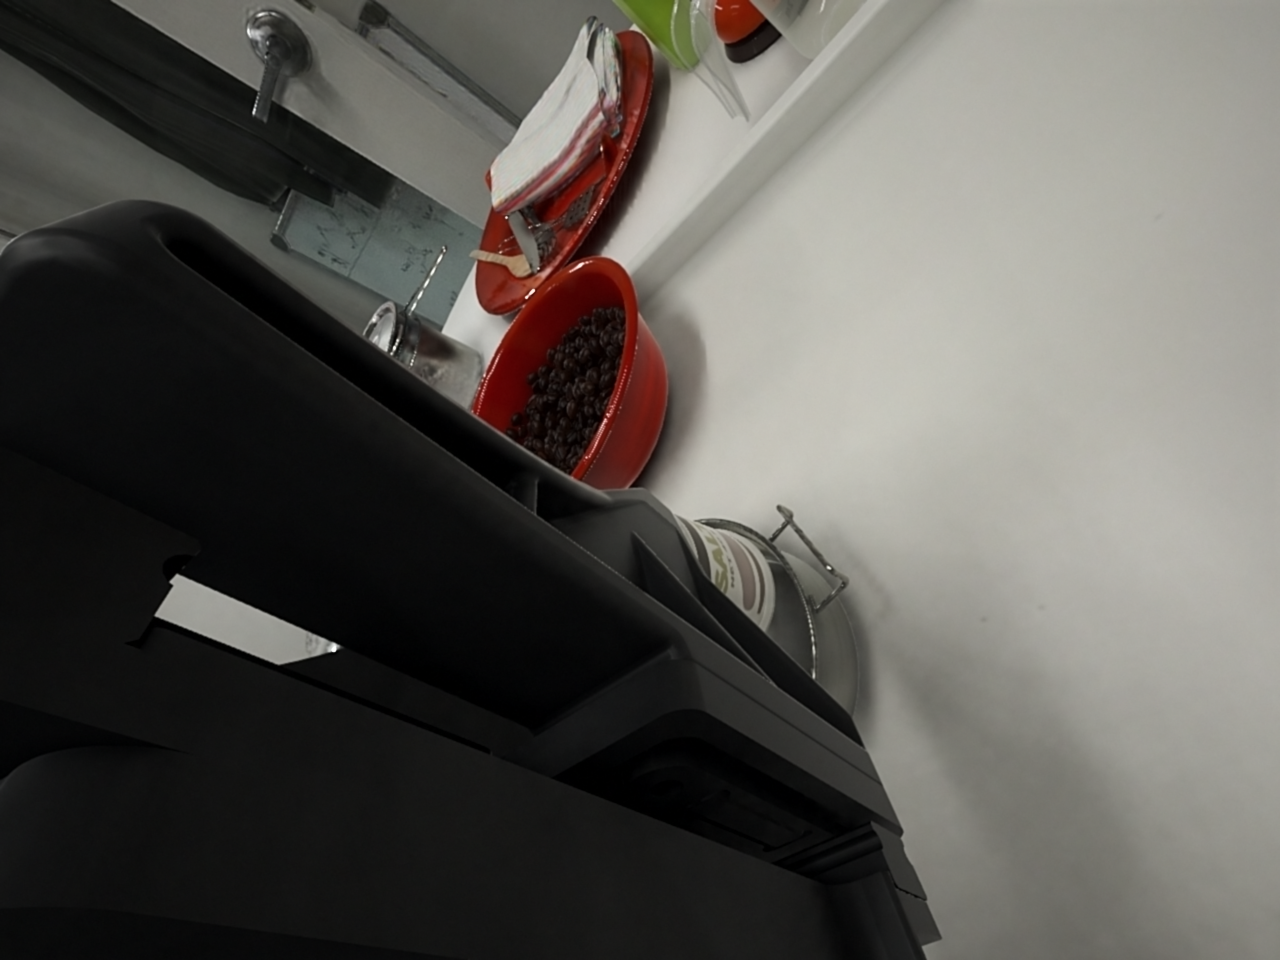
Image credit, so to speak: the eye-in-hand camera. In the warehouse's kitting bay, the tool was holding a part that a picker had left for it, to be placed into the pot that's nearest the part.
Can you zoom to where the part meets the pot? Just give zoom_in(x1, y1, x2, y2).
zoom_in(500, 350, 1110, 960)
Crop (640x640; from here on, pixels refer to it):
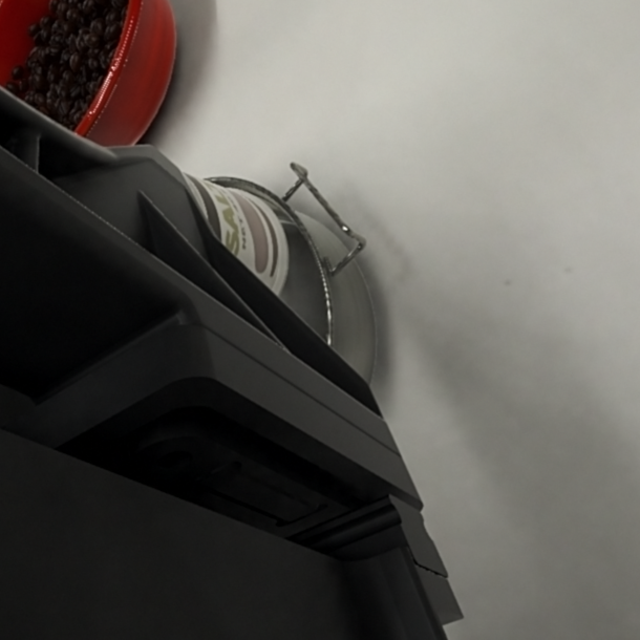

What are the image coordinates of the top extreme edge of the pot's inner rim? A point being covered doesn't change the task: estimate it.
[221, 180]

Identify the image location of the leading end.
[221, 258]

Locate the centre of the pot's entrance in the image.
[199, 320]

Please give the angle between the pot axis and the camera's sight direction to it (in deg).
43

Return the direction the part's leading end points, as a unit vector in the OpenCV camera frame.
[0.55, 0.29, 0.79]

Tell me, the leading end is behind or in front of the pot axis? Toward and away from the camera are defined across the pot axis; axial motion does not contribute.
In front

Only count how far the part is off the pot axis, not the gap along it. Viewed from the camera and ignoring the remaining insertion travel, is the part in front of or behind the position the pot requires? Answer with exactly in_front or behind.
in_front

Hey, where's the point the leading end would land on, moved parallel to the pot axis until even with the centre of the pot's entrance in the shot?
[236, 261]

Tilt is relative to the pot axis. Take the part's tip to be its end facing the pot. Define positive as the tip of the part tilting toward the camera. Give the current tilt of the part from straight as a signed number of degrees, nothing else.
-15

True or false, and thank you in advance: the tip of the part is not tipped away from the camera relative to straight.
False

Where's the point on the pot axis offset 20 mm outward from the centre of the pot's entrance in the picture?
[155, 313]
